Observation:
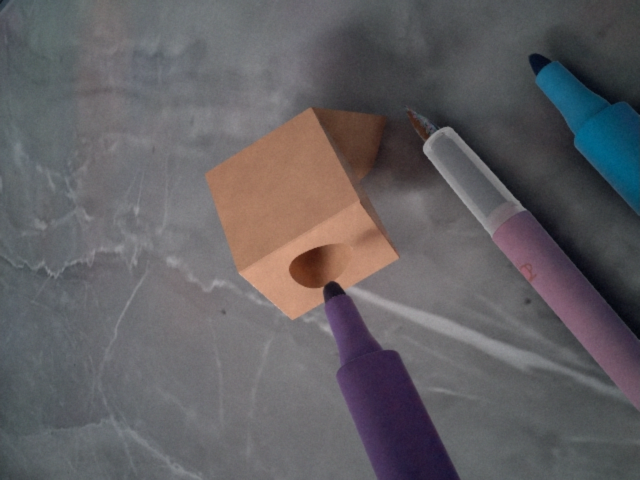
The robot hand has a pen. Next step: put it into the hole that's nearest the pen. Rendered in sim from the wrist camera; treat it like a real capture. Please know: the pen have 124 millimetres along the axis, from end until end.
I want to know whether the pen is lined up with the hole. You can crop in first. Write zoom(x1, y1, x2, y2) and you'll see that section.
zoom(130, 130, 480, 480)
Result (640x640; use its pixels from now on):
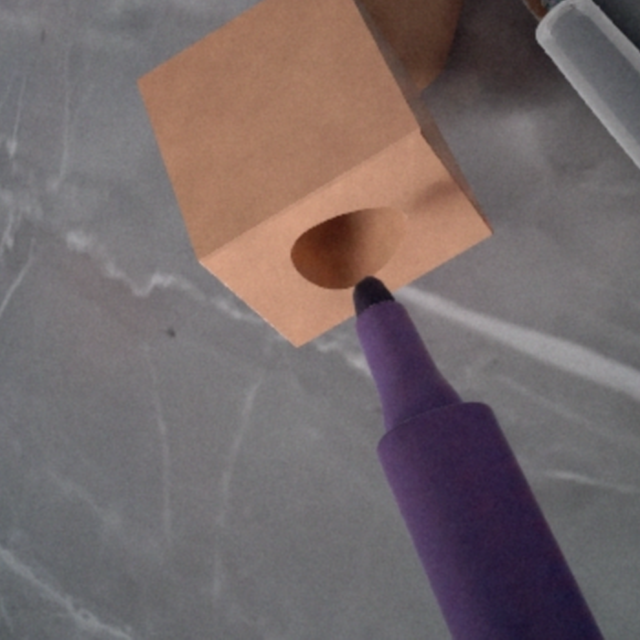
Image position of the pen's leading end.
[364, 276]
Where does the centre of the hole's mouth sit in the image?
[350, 248]
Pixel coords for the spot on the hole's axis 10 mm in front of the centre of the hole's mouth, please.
[373, 301]
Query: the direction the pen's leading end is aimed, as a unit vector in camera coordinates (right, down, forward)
[-0.33, -0.72, 0.62]
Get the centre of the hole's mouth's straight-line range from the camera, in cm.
18.8 cm
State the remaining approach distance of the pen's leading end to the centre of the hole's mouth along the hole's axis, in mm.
9.2 mm
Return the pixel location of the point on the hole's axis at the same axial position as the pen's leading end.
[371, 297]
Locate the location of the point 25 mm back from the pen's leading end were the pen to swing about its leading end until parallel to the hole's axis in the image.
[431, 428]
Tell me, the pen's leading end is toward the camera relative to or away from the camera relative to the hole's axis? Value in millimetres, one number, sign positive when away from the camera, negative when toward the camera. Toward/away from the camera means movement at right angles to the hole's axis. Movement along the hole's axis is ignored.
-5.3
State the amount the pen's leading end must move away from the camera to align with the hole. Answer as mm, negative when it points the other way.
5.3
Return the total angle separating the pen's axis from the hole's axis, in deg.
0
